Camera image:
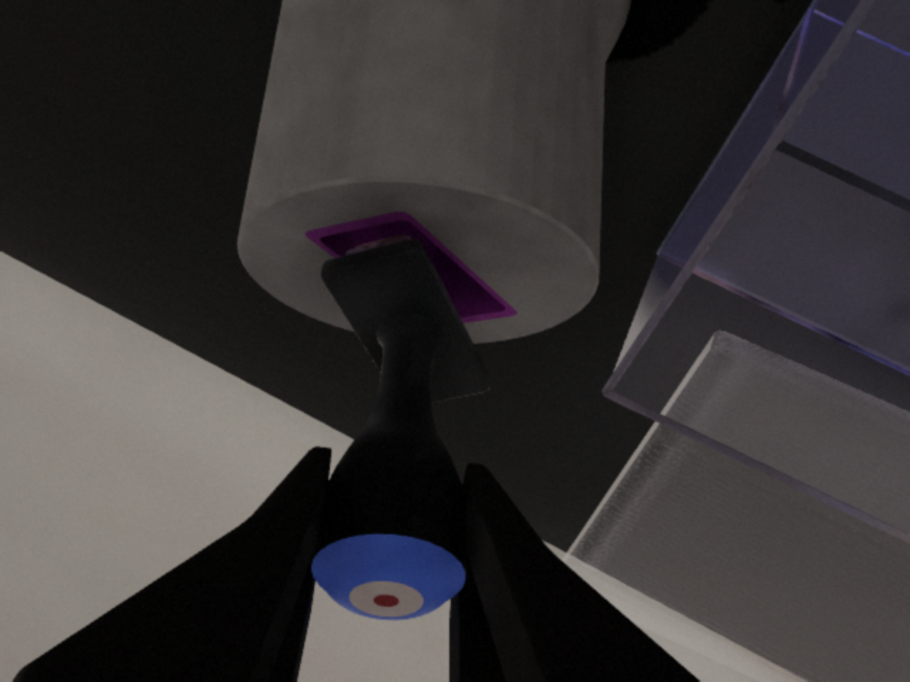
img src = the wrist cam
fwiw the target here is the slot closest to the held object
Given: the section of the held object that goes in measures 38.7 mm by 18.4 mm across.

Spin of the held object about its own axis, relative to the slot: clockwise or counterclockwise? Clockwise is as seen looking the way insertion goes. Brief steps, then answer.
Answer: Across its leading end, its midline runs from [382, 309] to [444, 295]
Matched to the slot, that would run from [384, 312] to [442, 292]
So it's rolled about 8° clockwise
Answer: Clockwise
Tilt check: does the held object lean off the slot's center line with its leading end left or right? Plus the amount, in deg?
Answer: 1° left
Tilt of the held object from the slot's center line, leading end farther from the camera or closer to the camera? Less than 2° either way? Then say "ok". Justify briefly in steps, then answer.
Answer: If it were straight, the held object would be seen about 66° from end-on
It's seen about 46° from end-on
Its back end leans 66 - 46 = 20° closer to the camera, so its leading end points farther from the camera
Answer: Farther
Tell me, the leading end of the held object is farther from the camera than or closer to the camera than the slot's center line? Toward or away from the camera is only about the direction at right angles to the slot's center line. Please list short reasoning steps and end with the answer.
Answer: Leading end at [412, 302], slot at [417, 276]
Gap along the axis ≈ 7.2 mm
Pushed straight in, it lands at [416, 267]
Its miss has a component of 8.2 px closer to the camera
Scale that way ≈ 2.32 px/mm
Offset = 8.2 / 2.32 = 3.5 mm
Answer: Closer
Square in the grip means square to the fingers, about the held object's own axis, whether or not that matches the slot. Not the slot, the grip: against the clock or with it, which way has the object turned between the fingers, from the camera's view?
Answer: against
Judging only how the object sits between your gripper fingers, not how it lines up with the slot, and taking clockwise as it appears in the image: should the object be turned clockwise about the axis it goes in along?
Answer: Yes
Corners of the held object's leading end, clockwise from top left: [344, 246], [410, 229], [474, 353], [415, 365]
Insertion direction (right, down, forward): [0.08, -0.92, 0.38]
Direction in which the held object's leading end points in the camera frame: [0.04, -0.74, 0.67]
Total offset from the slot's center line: 3.6 mm
